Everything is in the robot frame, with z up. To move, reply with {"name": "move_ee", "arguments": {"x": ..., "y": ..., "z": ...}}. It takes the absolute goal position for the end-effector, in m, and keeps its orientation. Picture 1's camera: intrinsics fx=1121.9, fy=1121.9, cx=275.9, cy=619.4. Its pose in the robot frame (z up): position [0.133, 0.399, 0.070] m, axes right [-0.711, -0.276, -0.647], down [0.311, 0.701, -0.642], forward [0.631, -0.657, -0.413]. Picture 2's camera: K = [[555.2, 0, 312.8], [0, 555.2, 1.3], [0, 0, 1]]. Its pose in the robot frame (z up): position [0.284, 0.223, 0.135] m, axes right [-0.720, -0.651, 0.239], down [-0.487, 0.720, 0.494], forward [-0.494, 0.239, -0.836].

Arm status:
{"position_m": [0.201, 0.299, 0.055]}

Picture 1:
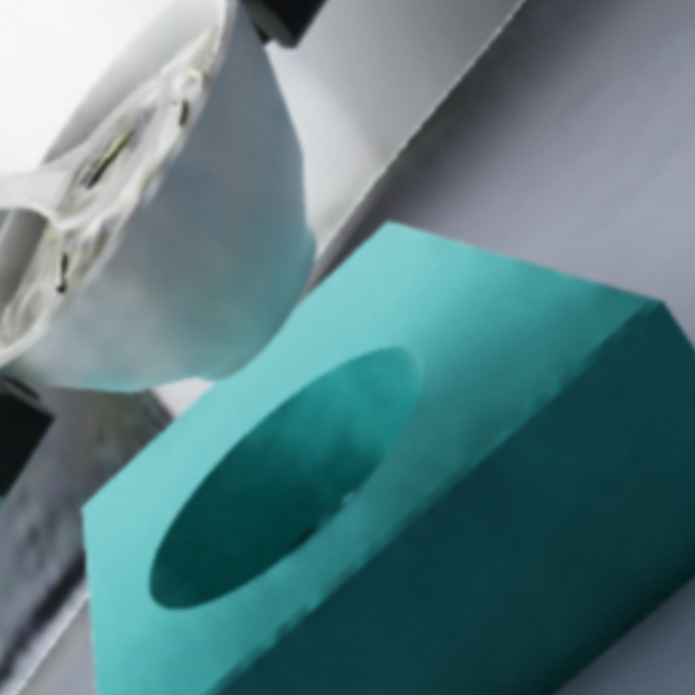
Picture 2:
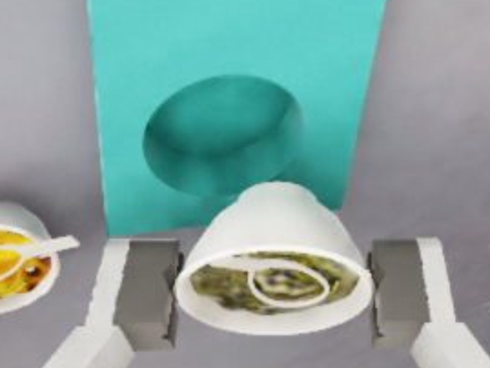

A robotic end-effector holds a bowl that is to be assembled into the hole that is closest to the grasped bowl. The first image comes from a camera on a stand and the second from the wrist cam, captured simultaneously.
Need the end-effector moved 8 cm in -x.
{"name": "move_ee", "arguments": {"x": 0.121, "y": 0.299, "z": 0.055}}
